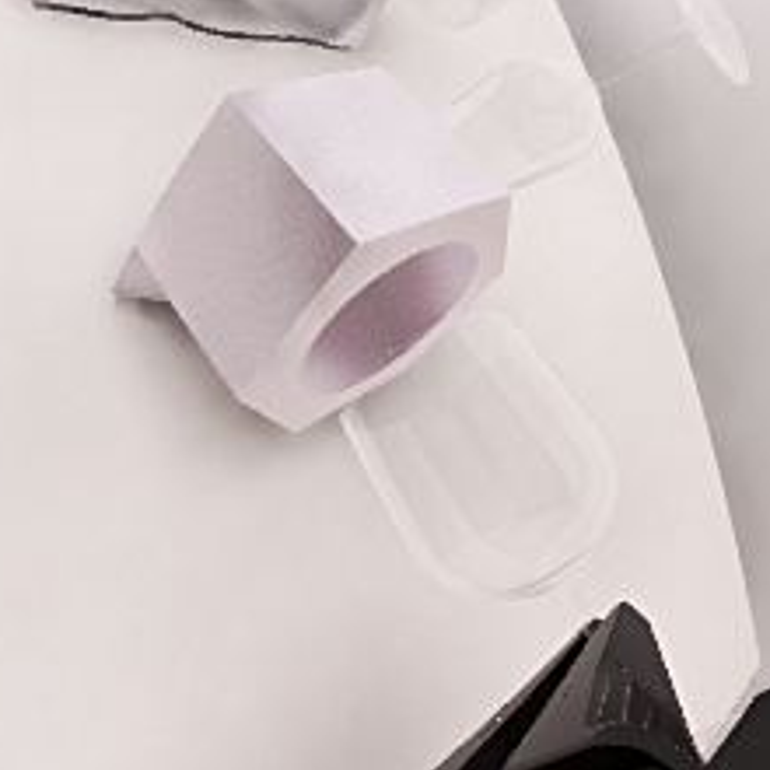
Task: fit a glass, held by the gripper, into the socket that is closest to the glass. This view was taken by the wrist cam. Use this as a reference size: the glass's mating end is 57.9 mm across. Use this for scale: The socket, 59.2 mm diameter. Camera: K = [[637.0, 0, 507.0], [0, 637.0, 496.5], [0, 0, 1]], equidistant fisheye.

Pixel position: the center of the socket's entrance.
[390, 323]
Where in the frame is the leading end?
[427, 372]
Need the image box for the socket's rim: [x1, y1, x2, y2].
[297, 242, 478, 397]
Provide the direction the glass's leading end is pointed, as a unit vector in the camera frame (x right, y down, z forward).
[-0.54, -0.83, 0.12]
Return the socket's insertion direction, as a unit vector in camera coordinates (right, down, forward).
[-0.63, -0.77, 0.02]
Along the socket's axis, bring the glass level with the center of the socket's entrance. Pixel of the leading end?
[395, 333]
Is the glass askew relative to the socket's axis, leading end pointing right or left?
Right
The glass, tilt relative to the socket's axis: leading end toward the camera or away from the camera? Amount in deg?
5.7° away
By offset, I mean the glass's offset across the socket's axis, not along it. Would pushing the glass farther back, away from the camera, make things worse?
Yes
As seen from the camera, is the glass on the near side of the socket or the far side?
far
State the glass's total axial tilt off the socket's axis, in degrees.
8.3
